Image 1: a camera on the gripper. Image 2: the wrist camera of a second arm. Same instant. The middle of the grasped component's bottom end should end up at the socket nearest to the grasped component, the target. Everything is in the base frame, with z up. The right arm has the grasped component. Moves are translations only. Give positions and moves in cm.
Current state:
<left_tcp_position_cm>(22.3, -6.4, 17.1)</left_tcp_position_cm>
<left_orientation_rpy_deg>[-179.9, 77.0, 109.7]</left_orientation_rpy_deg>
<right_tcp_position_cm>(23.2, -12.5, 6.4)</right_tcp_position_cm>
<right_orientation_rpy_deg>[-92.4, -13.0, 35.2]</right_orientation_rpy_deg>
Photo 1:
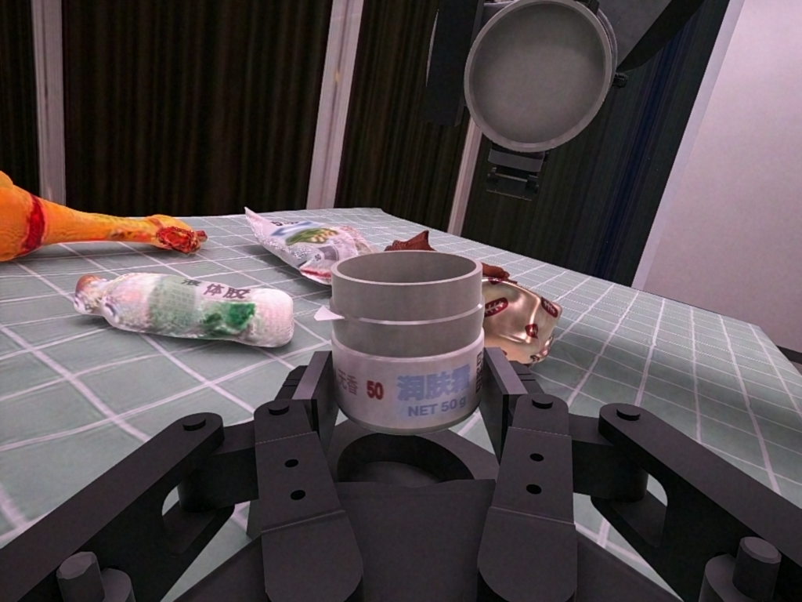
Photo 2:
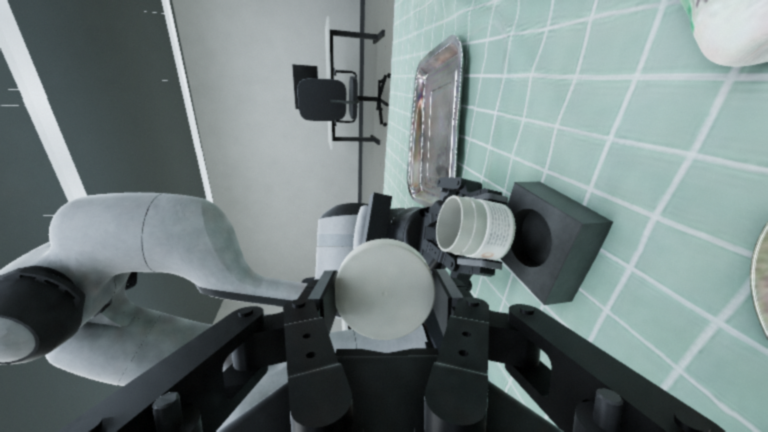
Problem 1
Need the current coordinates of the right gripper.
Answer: (23.2, -12.5, 6.4)

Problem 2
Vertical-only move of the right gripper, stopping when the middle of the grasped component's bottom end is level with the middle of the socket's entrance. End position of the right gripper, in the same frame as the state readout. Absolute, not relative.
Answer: (23.2, -12.5, 3.4)

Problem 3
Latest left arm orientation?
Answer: [-179.9, 77.0, 109.7]

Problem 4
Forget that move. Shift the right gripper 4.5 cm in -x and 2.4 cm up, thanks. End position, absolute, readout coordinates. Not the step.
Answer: (18.7, -12.5, 8.8)
